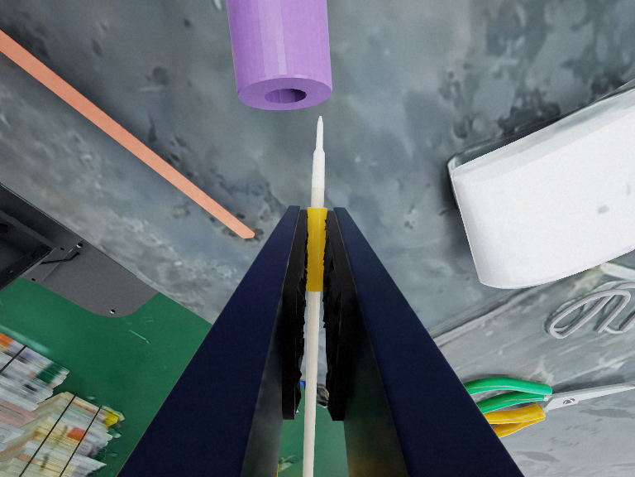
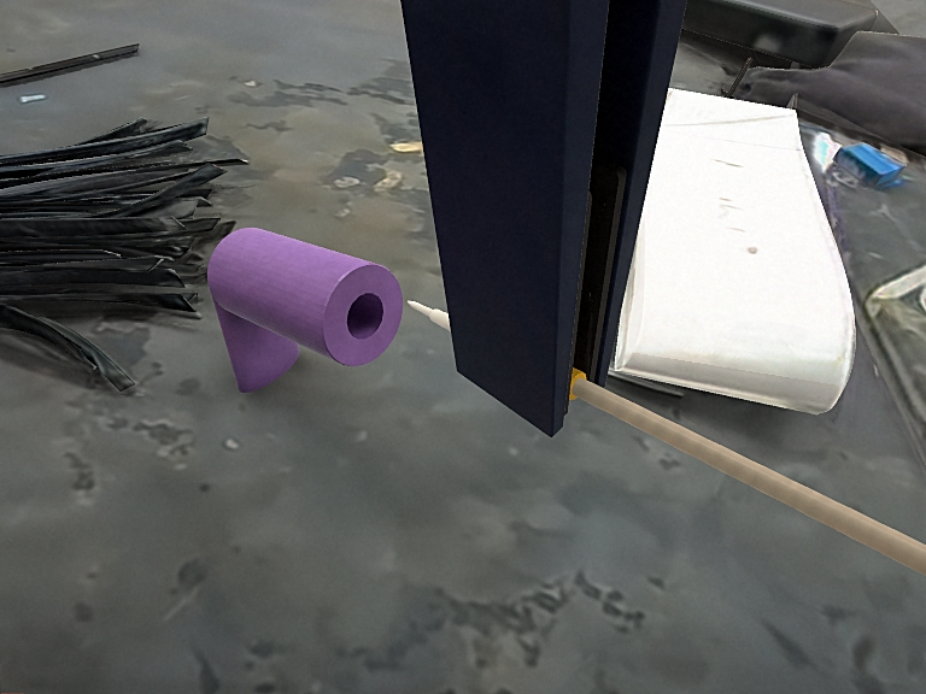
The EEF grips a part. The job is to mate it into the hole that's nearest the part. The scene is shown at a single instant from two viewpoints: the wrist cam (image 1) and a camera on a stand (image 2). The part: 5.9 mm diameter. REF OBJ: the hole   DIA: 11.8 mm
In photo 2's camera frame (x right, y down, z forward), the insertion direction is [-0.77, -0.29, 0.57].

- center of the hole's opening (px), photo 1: [285, 96]
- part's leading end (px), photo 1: [320, 116]
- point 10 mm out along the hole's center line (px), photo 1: [289, 133]
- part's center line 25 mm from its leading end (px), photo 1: [317, 204]
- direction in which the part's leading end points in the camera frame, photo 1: [0.04, -0.98, -0.19]
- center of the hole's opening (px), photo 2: [365, 316]
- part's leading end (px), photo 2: [408, 301]
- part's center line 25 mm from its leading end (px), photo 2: [479, 337]
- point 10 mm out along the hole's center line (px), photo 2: [393, 327]
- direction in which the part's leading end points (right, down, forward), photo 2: [-0.70, -0.37, 0.62]
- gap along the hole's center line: 6.0 mm
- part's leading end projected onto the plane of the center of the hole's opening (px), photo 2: [391, 296]
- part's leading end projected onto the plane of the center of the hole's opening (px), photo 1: [318, 93]
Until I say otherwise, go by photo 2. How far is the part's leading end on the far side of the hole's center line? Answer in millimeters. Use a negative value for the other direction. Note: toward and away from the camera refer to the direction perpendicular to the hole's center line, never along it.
6.2
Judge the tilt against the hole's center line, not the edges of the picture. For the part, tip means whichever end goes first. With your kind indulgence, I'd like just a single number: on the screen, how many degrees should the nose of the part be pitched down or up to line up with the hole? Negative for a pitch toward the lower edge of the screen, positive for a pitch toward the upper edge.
-5.6°
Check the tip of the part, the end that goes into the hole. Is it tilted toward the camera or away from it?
Away from it
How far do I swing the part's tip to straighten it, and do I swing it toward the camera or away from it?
3.5°, toward the camera
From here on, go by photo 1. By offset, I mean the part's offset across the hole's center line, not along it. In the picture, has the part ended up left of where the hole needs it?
No
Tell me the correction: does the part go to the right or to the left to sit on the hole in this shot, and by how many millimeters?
To the left, 9.4 millimeters
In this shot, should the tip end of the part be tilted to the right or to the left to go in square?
It should be tilted to the left.
